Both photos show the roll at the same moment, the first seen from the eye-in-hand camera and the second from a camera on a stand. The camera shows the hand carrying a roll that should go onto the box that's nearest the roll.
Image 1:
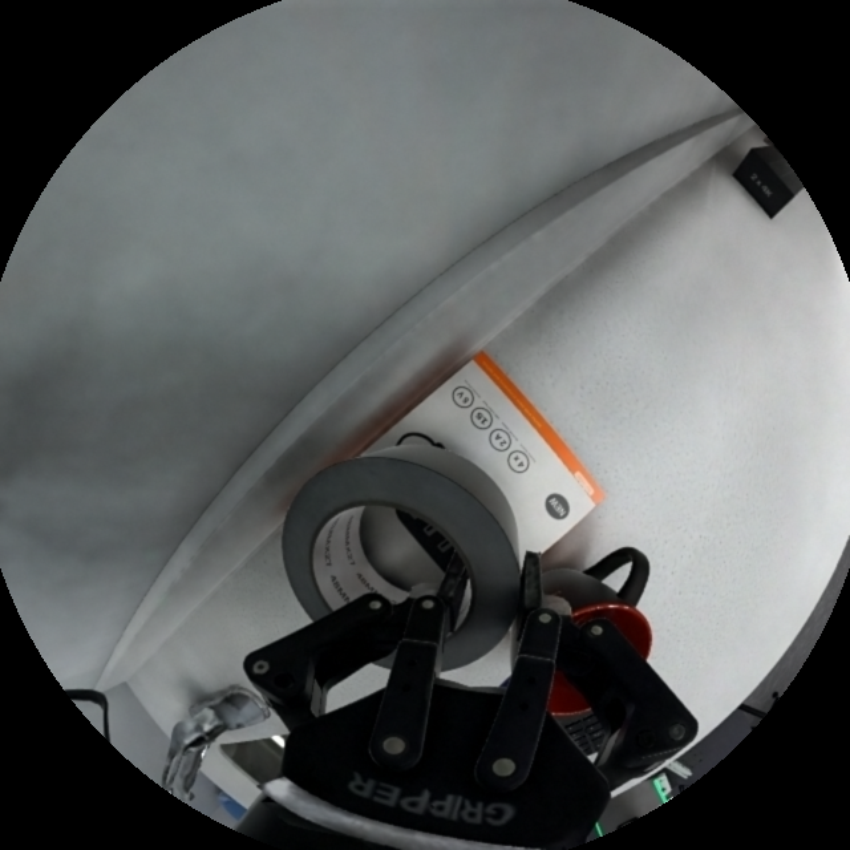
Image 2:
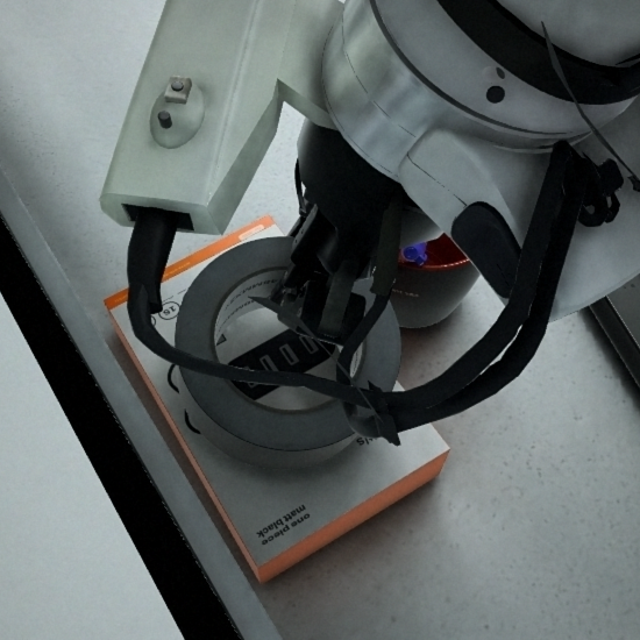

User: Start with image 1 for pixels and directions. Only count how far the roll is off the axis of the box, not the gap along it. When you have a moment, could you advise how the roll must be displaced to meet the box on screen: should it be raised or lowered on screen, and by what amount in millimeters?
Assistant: Raised, 9.3 mm

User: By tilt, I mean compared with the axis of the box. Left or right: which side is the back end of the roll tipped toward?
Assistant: Left

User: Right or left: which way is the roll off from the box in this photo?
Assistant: It's off to the left.

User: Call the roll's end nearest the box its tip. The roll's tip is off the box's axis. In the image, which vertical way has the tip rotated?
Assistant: Up

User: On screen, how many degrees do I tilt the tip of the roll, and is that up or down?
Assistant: 8°, down
